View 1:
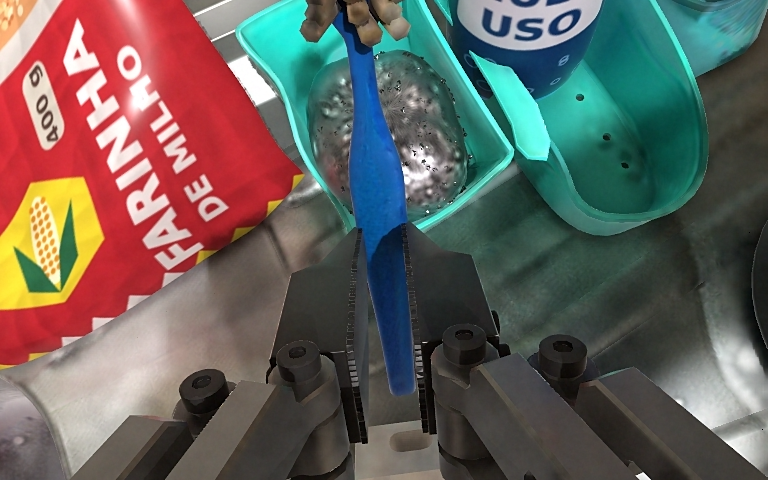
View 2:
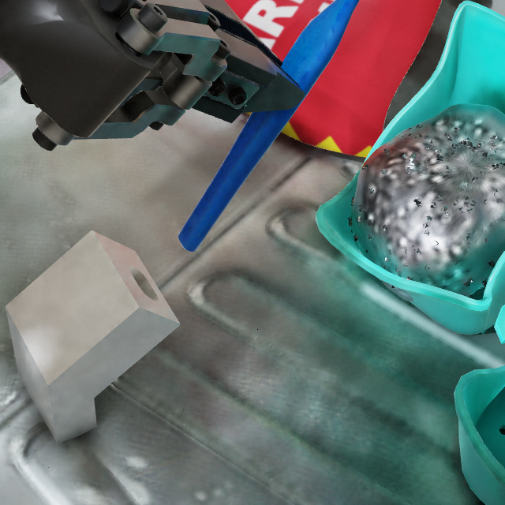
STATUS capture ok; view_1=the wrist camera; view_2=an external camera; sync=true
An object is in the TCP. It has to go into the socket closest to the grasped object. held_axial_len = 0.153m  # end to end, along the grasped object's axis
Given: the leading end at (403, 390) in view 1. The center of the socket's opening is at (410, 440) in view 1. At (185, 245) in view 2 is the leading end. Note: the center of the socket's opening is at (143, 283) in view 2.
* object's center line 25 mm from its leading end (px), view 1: (397, 348)
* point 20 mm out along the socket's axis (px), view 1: (404, 391)
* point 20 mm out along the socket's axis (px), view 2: (184, 248)
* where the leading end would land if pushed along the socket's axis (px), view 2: (142, 282)
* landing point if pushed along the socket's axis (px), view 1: (410, 441)
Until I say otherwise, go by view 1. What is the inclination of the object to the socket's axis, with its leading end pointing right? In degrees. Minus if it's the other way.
0
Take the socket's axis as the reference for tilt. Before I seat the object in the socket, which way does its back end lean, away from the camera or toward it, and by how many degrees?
Toward the camera, by 27 degrees.
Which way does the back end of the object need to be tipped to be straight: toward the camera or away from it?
The back end needs to be tipped away from the camera.
